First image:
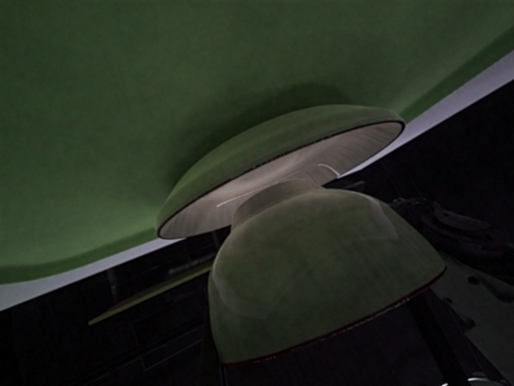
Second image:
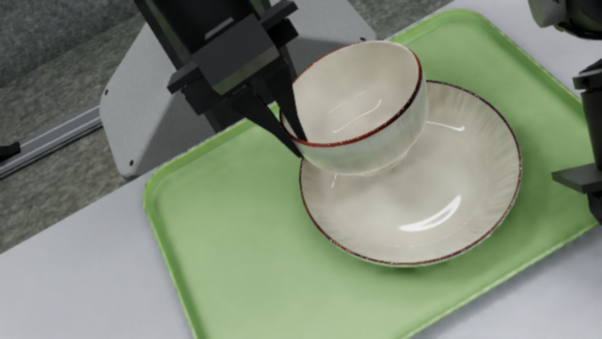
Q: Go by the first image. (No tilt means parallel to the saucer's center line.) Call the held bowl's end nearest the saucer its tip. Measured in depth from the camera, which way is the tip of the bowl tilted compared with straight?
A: Away from the camera

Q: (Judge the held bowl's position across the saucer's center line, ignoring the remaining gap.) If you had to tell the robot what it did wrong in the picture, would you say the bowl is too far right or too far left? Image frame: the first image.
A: I'd say it's too far left.

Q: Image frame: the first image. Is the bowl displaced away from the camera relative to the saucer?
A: No
